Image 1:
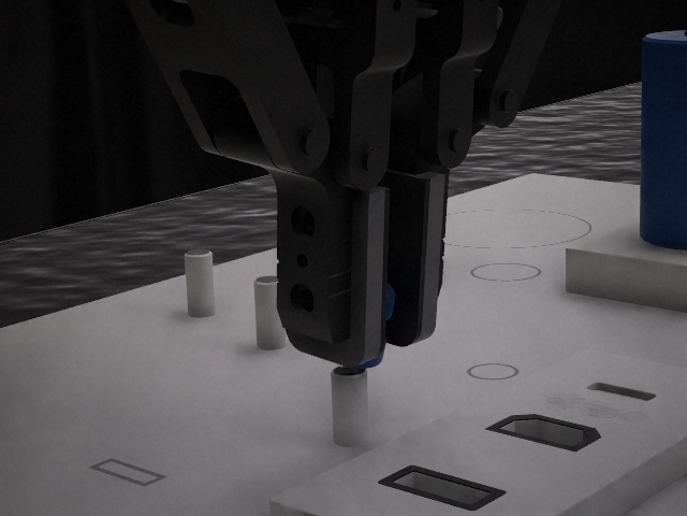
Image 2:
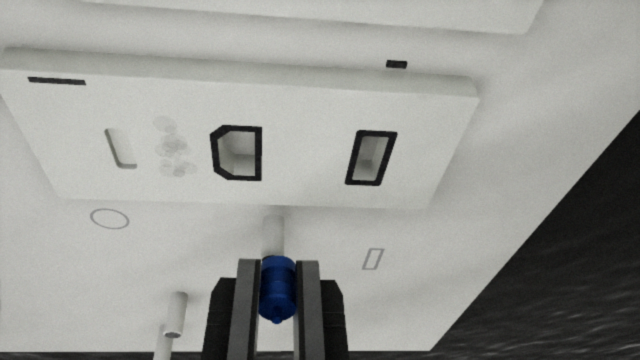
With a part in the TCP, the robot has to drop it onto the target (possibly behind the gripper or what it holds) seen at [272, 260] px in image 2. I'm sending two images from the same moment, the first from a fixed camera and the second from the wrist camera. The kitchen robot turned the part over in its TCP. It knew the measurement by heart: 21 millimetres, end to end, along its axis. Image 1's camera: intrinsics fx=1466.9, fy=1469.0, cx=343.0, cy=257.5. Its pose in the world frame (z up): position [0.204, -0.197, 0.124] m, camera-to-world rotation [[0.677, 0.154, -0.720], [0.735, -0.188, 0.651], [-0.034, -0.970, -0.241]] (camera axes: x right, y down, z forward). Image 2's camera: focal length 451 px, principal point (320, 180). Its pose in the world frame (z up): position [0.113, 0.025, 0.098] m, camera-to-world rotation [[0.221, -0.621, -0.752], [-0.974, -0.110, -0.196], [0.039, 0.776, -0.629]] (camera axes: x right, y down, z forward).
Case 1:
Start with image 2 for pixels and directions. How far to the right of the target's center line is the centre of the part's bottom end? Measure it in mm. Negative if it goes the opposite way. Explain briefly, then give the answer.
Leading end at (278, 268), target at (272, 260)
Gap along the axis ≈ 4.6 mm
Pushed straight on, it lands at (278, 256)
Its miss has a component of 6.0 px right
Scale that way ≈ 3.0 px/mm
Offset = 6.0 / 3.0 = 2.0 mm
=> 2.0
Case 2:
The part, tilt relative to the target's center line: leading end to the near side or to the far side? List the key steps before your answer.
If it were straight, the part would be seen about 62° from end-on
It's seen about 47° from end-on
Its back end leans 62 - 47 = 15° to the near side, so its leading end points to the far side
=> far side
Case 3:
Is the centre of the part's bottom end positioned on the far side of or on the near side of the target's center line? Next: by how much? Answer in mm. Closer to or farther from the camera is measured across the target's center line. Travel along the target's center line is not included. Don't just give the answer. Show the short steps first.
Image 2: leading end at (278, 268), target at (272, 260)
Image 1: leading end at (354, 354), target at (348, 370)
Let g be the gap along the axis, d the offset away from image 2's camera, and s the offset to the right in image 2
s ≈ 2.0 mm
In image 2 it looks 2.4 mm out along the axis: 0.88 g + 0.48 d = 2.4
In image 1 it looks 1.3 mm across the axis (right is positive): -0.76 d - 0.64 s = 1.3
Solving: g = 4.6 mm, d = -3.4 mm
=> 3.4 mm to the near side
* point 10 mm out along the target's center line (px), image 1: (347, 326)
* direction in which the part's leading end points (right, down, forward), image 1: [-0.17, 0.90, 0.39]
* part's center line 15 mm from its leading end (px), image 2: (277, 305)
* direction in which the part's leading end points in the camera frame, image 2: [-0.06, -0.59, 0.81]
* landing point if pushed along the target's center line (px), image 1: (355, 375)
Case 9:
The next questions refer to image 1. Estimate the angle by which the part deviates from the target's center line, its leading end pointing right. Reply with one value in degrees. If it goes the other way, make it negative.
-11
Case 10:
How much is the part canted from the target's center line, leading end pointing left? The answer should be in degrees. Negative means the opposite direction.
11
